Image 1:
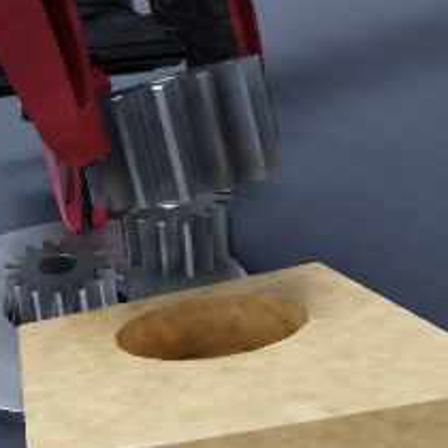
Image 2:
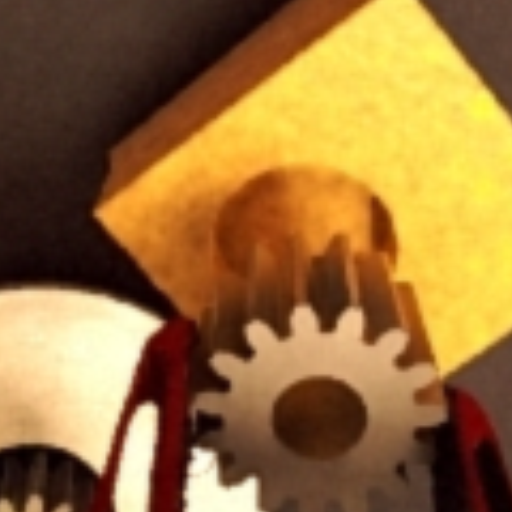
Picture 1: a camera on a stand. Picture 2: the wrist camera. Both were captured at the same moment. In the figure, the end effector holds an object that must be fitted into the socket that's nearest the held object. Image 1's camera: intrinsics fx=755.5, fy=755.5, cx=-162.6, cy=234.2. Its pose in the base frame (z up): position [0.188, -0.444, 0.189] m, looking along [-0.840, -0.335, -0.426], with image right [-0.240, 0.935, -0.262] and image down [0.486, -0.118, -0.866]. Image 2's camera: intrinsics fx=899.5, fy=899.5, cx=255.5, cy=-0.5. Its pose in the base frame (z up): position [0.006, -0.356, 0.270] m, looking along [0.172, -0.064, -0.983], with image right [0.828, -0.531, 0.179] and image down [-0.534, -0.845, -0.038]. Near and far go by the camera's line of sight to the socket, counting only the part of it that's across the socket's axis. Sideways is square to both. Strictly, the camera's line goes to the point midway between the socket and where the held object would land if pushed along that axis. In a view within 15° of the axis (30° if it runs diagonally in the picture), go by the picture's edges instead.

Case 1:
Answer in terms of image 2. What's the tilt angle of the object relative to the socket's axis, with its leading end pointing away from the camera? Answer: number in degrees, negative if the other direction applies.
-1
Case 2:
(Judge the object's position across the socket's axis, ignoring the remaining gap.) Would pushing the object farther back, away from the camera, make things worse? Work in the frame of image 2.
No
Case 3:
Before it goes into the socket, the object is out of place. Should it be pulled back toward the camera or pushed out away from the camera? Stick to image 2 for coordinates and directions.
Pushed out
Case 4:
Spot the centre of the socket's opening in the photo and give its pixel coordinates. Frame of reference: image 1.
(206, 325)
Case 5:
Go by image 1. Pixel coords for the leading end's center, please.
(184, 184)
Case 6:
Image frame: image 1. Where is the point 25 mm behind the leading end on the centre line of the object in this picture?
(159, 82)
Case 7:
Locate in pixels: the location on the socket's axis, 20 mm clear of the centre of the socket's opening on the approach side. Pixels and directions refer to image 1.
(188, 248)
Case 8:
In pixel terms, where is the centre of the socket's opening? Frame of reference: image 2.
(303, 251)
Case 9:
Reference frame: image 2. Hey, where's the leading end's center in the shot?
(311, 329)
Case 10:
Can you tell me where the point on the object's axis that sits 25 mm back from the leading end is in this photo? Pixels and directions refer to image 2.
(319, 417)
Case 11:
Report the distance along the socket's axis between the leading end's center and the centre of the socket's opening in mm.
35.8 mm
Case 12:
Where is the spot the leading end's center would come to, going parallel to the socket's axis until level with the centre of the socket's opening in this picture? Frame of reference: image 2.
(304, 241)
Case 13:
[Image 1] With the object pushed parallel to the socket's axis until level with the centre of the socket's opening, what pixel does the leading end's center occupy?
(217, 325)
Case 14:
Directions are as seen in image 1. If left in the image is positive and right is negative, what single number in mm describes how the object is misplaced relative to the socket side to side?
-2.3 mm
